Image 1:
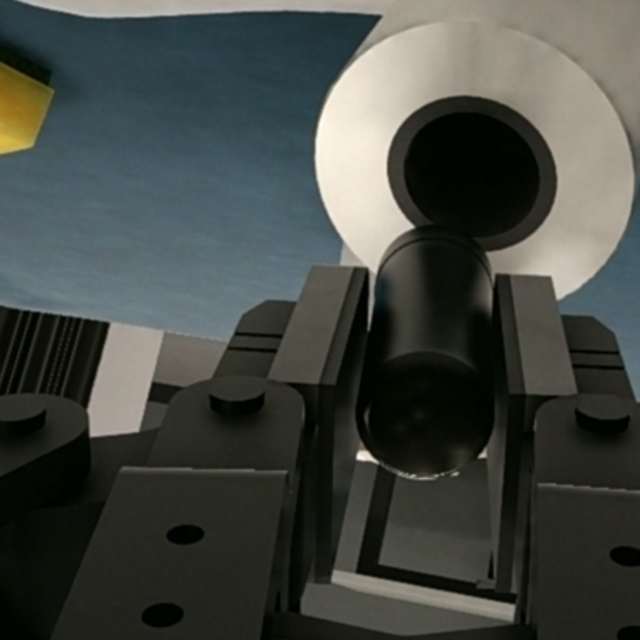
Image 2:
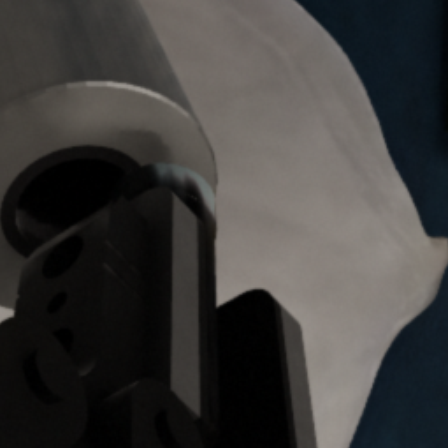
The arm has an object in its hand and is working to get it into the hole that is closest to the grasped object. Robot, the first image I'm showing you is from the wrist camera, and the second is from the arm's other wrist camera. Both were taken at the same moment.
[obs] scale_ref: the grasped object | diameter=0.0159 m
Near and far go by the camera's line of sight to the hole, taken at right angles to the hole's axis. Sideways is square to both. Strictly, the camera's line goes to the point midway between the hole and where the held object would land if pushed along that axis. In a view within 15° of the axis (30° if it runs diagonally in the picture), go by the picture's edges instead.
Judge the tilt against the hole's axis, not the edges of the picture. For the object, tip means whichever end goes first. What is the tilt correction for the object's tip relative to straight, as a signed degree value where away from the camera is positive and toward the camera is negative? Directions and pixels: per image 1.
-14.4°
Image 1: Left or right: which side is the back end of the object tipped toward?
Right
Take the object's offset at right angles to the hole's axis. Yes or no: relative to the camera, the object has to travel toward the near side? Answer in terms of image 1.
Yes
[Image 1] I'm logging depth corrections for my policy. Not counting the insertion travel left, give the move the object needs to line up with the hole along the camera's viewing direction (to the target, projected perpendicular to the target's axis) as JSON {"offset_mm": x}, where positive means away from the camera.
{"offset_mm": -12.4}
